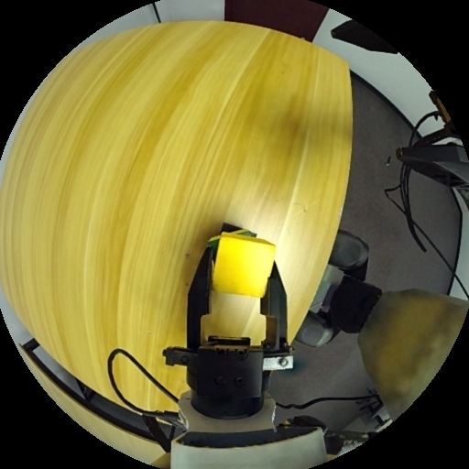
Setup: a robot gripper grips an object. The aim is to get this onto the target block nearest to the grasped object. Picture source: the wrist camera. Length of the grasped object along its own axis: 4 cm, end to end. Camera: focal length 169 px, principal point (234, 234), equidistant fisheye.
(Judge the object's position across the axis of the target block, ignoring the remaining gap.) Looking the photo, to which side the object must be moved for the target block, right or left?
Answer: Left
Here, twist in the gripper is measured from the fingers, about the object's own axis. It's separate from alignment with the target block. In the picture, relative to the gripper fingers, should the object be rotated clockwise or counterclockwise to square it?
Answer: It should be rotated counterclockwise.
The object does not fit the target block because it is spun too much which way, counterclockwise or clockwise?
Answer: clockwise
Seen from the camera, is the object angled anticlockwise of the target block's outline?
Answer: No
